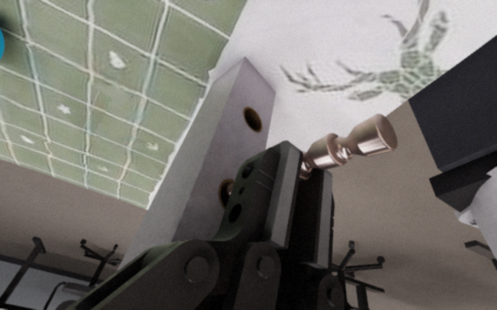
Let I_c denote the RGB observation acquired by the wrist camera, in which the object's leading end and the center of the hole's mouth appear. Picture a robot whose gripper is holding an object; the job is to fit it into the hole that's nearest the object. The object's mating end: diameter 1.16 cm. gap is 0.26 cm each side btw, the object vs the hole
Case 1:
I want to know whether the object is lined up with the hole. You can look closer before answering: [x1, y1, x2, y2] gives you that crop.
[200, 150, 300, 250]
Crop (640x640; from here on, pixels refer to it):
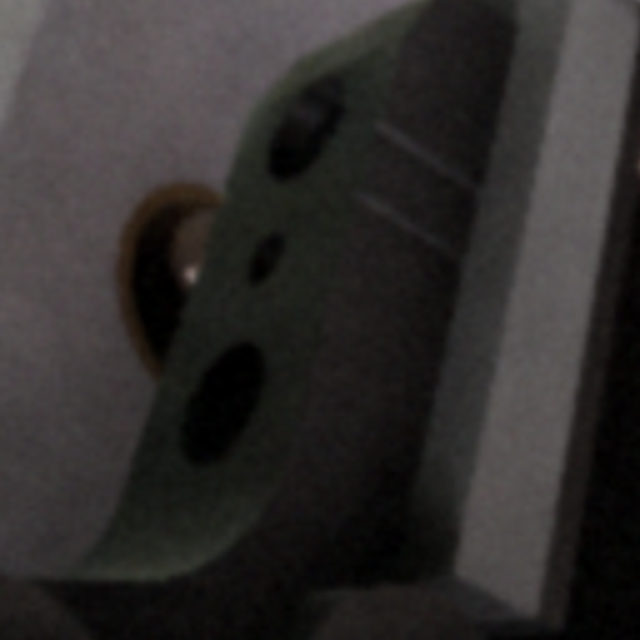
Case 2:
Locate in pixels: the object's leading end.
(211, 263)
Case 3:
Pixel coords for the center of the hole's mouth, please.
(209, 298)
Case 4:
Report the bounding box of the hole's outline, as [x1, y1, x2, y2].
[131, 199, 280, 401]
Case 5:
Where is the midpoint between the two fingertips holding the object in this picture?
(572, 178)
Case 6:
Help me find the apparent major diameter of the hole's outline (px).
209 px
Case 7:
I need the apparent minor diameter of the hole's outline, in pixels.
141 px
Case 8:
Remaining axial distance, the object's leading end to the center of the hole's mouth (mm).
1.8 mm
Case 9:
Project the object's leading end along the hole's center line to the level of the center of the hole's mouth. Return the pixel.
(195, 269)
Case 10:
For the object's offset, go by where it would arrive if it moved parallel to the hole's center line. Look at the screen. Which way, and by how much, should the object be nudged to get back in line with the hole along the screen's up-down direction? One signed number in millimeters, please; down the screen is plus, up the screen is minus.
+2.6 mm
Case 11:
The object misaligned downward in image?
No
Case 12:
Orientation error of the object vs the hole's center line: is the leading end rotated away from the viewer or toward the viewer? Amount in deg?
away, 12 degrees
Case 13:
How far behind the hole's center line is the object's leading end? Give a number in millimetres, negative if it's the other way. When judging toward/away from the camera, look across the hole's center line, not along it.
-0.3
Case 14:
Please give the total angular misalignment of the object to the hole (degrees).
12 degrees
